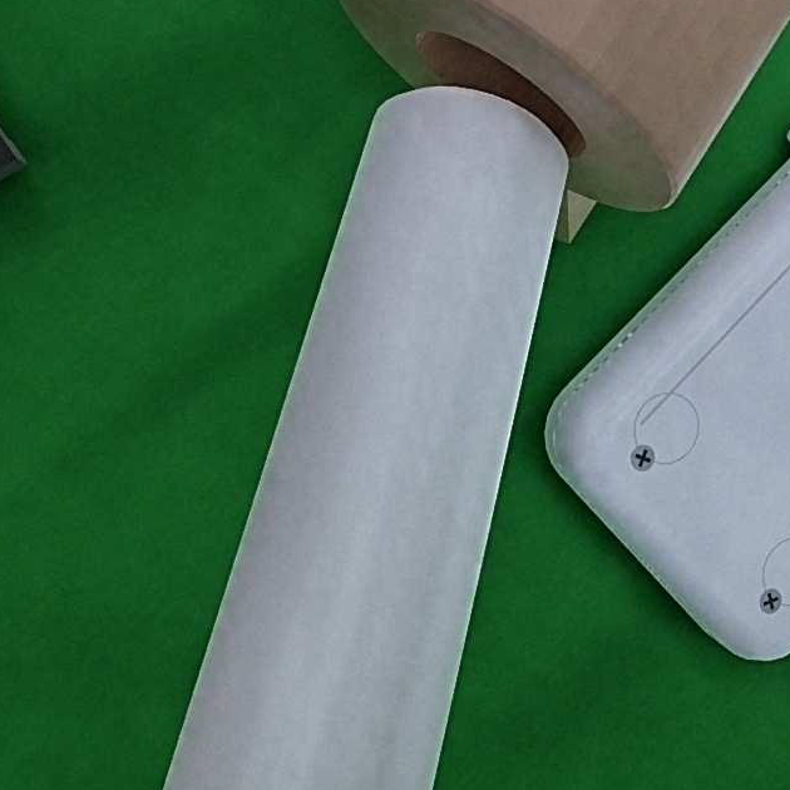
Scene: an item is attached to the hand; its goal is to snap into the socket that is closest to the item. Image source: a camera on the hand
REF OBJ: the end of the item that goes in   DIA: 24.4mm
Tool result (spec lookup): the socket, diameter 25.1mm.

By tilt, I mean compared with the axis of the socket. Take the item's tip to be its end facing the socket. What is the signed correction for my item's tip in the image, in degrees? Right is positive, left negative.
17°

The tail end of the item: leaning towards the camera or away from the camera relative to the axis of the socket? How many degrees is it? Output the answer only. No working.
18° towards

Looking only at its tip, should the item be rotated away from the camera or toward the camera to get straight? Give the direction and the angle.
Toward the camera, 18°

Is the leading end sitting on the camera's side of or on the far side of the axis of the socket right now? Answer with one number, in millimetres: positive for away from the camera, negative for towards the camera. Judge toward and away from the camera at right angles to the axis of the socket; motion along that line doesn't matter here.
-0.2
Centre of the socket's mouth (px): (500, 97)
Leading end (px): (474, 137)
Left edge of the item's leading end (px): (379, 102)
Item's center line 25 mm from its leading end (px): (423, 323)
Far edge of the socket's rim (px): (486, 118)
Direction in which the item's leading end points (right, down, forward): [0.20, -0.90, 0.40]
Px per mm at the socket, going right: 8.1
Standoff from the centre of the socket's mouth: 6.2 mm
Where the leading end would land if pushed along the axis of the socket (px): (501, 97)
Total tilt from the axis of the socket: 24°
